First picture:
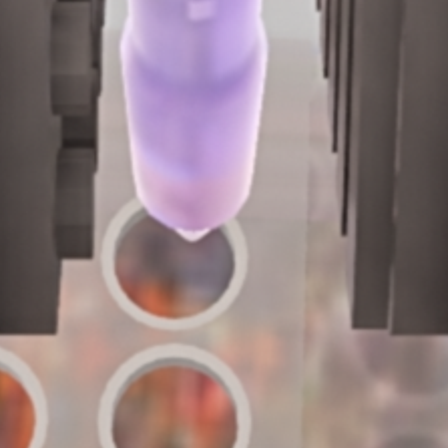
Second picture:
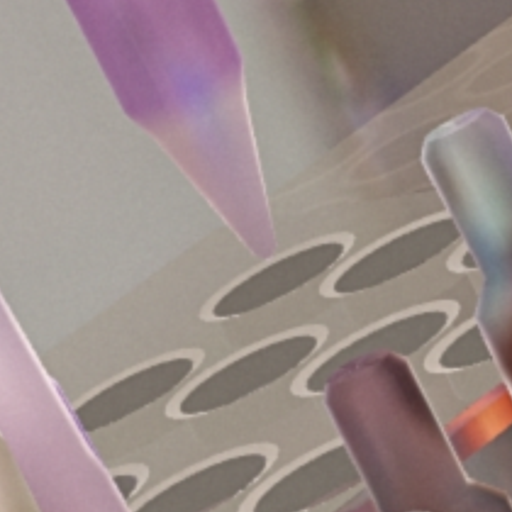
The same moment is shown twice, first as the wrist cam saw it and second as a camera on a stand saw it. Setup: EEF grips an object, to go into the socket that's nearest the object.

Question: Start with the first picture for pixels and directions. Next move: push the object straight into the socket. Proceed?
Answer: Yes. It's lined up and straight, so push it straight in.

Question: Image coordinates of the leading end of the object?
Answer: (192, 234)

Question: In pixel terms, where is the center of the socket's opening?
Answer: (174, 256)

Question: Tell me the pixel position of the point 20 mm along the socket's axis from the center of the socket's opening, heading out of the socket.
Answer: (170, 176)

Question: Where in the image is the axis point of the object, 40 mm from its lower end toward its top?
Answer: (193, 66)

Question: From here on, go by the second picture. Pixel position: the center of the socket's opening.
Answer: (276, 276)

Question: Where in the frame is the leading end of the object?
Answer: (270, 261)

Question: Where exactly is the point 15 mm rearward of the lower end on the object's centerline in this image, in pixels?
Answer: (188, 95)

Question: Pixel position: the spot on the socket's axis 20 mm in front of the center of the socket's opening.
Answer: (160, 55)

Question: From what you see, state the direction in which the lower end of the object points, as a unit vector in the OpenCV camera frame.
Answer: [0.45, 0.86, 0.23]

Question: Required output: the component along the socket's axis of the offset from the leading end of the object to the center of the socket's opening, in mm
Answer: 0.7 mm

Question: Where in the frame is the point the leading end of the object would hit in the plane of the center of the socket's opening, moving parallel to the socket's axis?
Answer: (274, 268)

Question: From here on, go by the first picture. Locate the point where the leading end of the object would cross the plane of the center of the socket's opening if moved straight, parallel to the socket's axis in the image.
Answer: (192, 236)
